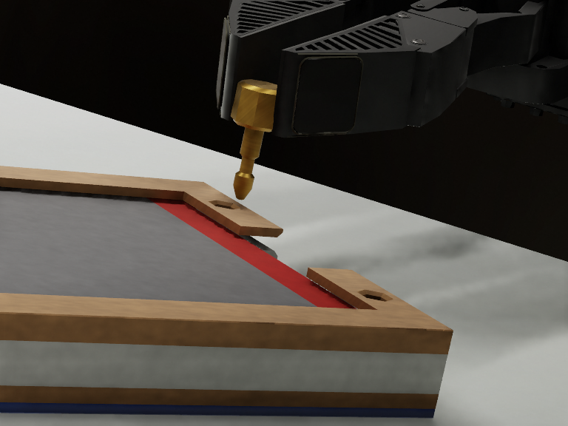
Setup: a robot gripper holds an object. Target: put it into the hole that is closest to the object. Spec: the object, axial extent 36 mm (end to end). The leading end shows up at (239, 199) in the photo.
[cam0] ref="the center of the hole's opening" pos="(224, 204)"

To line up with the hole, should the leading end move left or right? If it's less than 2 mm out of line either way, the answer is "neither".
left
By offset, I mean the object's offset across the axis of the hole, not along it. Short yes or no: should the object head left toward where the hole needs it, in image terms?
Yes
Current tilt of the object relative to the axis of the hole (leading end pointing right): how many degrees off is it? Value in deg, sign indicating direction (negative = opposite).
-0.4
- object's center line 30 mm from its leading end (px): (259, 105)
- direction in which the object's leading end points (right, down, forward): [-0.21, 0.95, 0.22]
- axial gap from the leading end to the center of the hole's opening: 2.2 mm
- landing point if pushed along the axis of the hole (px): (238, 206)
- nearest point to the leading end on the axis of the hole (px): (225, 197)
